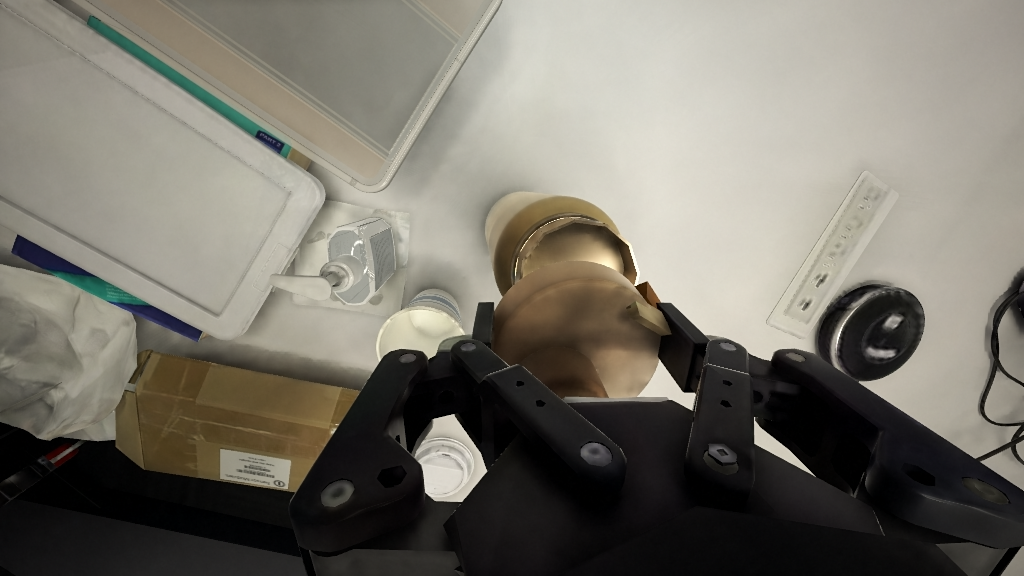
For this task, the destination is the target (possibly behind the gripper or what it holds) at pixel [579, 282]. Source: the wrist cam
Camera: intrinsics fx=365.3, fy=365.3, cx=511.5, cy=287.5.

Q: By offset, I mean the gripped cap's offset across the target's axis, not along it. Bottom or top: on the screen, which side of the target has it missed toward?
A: bottom
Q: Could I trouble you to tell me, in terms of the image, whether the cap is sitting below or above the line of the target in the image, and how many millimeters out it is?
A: Below, 18.6 mm
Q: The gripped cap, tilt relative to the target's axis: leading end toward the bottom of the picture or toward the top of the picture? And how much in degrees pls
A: 7.3 deg up
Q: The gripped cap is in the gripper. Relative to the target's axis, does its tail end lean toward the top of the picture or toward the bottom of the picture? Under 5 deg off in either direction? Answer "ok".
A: Down
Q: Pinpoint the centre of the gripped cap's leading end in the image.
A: [567, 334]
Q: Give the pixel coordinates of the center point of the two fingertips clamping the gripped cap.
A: [569, 313]
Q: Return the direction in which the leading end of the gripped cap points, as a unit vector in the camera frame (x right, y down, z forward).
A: [-0.09, -0.39, 0.92]
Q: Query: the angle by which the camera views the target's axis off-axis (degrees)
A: 21.8
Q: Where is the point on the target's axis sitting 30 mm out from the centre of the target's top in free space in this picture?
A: [597, 298]
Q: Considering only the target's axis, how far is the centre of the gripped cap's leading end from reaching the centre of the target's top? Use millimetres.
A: 26.9 mm
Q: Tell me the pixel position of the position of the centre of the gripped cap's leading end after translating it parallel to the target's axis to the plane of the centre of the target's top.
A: [555, 315]
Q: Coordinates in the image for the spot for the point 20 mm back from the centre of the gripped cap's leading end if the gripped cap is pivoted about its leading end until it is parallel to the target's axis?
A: [579, 353]
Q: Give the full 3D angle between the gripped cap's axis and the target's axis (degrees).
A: 7.4
